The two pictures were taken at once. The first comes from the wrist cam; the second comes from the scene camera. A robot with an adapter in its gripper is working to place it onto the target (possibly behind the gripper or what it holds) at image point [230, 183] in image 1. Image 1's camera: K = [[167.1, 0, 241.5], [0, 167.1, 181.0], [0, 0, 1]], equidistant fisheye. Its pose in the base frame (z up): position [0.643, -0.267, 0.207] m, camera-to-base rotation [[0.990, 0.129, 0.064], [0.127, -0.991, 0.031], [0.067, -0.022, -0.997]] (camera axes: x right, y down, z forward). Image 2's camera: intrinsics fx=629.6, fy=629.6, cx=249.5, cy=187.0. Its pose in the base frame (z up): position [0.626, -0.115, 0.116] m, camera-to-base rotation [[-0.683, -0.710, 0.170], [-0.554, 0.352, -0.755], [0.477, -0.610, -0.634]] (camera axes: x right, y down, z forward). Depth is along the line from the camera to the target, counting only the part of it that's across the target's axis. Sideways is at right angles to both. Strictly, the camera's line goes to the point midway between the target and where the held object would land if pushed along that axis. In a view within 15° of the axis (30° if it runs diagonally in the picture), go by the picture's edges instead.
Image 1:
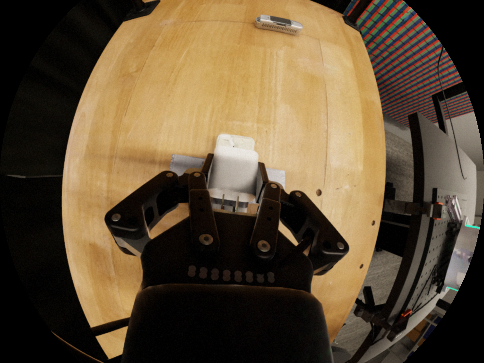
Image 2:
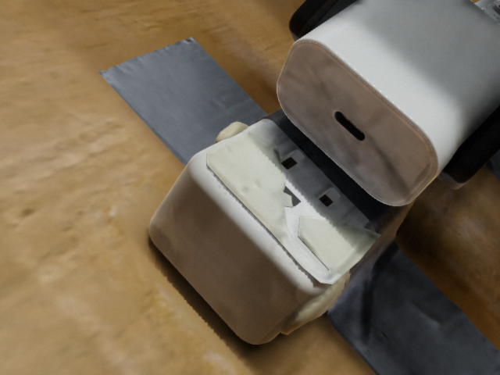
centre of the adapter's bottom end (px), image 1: (231, 180)
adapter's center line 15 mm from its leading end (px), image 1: (233, 174)
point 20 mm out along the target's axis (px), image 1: (230, 183)
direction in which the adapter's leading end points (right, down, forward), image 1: [-0.16, 0.36, 0.92]
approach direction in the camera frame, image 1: [-0.07, 0.02, 1.00]
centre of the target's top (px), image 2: (361, 142)
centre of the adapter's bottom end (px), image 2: (380, 116)
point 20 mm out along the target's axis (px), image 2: (408, 90)
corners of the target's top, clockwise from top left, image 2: (265, 115), (348, 74), (442, 164), (378, 229)
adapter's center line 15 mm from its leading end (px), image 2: (404, 79)
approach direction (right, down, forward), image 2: [-0.48, 0.61, 0.63]
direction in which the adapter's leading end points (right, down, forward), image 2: [-0.21, 0.49, 0.85]
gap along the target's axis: 11.4 mm
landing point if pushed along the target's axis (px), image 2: (354, 145)
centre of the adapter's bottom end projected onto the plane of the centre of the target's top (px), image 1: (231, 180)
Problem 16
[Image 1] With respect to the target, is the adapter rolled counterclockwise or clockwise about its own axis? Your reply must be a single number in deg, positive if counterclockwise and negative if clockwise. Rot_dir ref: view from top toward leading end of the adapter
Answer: -1
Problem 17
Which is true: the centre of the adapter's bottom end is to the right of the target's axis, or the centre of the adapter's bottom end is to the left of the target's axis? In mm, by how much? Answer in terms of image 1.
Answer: 0.9 mm right
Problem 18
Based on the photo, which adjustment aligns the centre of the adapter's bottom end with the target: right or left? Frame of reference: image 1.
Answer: left
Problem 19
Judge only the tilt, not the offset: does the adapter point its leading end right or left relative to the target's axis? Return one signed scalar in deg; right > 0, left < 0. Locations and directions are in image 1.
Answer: -6
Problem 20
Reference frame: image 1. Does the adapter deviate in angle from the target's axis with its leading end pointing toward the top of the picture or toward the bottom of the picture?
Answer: down
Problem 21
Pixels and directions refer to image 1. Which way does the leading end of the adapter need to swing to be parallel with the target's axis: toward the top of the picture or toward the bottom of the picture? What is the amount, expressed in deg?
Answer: 20° up
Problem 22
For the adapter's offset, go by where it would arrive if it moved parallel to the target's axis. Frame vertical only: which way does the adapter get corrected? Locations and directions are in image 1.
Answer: Toward the bottom
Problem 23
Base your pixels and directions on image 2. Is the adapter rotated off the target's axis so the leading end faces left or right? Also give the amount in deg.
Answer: 6° right
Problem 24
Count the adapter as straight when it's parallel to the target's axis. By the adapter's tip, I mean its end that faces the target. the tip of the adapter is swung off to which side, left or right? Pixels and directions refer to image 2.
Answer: right
